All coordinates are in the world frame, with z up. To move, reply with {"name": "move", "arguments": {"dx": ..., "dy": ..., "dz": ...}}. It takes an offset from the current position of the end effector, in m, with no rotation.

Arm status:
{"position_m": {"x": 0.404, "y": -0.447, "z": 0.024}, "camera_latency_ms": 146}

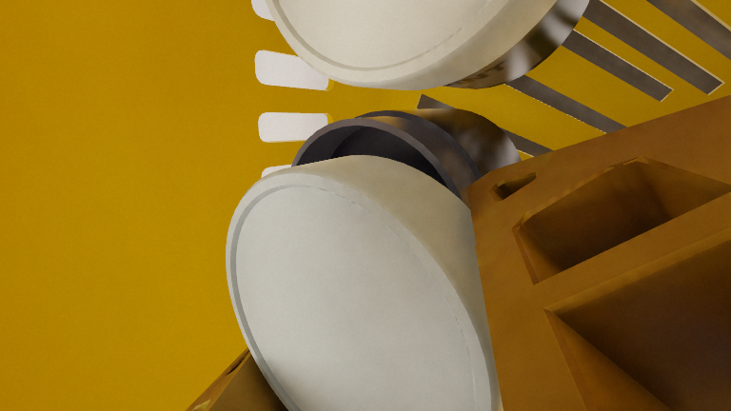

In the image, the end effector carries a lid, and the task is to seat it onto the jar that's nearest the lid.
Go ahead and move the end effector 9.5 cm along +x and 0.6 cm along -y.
{"name": "move", "arguments": {"dx": 0.095, "dy": -0.006, "dz": 0.000}}
